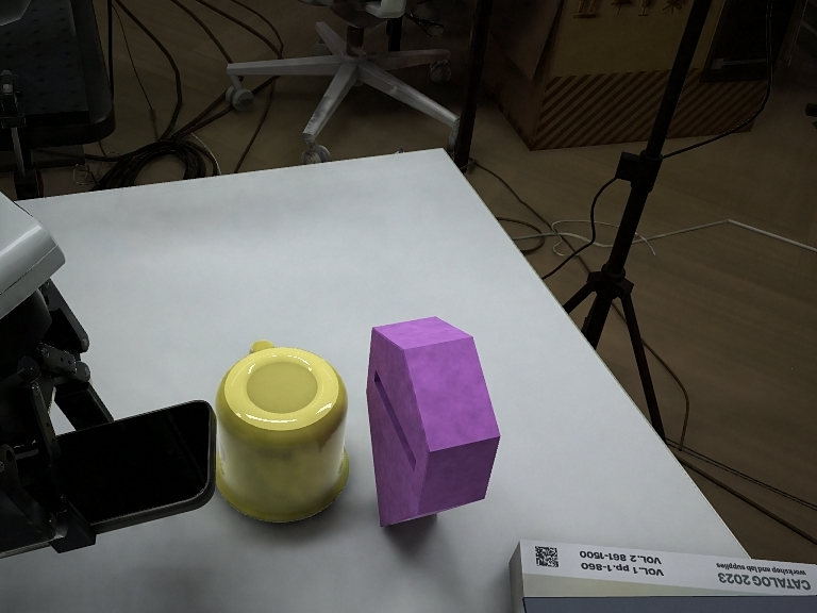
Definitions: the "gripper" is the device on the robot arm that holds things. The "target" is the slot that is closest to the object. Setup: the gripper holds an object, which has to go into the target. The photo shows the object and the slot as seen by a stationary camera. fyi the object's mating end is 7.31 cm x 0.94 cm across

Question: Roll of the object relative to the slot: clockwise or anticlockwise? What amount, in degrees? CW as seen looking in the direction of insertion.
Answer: anticlockwise, 2 degrees

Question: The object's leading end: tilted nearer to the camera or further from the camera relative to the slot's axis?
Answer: nearer
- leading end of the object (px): (214, 447)
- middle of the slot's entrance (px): (394, 418)
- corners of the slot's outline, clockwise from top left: (375, 368), (416, 460), (414, 473), (374, 381)
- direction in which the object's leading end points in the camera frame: [0.97, -0.25, -0.03]

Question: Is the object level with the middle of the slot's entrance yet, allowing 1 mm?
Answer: no
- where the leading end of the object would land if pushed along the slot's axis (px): (392, 410)
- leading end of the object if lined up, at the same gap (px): (215, 456)
